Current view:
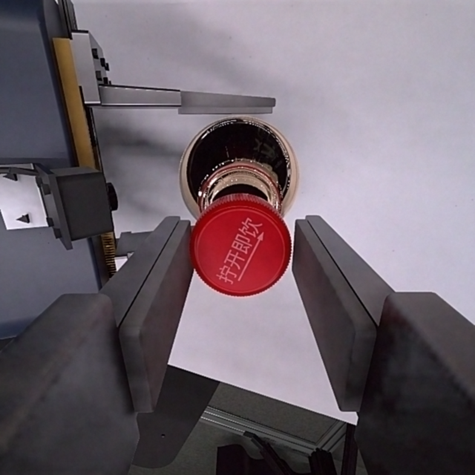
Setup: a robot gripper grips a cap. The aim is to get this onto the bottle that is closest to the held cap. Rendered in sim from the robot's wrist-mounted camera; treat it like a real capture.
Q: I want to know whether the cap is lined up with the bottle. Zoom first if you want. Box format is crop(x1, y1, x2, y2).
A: crop(150, 160, 340, 350)
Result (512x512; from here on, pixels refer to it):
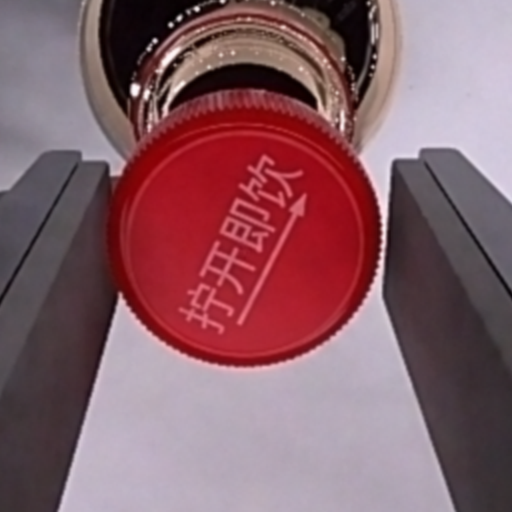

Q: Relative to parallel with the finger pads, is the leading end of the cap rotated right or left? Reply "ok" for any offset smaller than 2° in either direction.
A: ok

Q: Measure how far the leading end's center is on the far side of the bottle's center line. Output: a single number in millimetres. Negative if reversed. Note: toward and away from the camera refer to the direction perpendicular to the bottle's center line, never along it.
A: 6

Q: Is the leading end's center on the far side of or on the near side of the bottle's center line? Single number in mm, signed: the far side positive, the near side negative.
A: 6

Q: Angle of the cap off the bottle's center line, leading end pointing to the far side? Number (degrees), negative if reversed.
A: 6

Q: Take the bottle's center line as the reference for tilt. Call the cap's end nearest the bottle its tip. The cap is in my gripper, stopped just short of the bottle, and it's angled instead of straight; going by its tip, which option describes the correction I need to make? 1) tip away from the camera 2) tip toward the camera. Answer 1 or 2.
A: 2

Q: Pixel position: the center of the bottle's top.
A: [244, 151]

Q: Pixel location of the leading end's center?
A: [243, 213]

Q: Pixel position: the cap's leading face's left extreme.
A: [118, 218]

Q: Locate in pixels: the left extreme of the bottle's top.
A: [142, 155]

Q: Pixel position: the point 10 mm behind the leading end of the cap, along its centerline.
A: [244, 240]

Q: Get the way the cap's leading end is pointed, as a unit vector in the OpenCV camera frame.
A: [0.00, -0.28, 0.96]

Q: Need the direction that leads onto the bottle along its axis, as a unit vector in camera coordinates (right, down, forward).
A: [0.00, -0.38, 0.93]

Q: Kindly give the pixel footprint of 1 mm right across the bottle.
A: 8.1

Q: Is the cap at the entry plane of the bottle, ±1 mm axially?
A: No

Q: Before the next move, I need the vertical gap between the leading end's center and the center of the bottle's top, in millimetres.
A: 6

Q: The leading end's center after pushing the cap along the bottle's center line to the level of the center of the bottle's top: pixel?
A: [242, 196]

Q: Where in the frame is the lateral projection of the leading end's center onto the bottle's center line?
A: [245, 166]
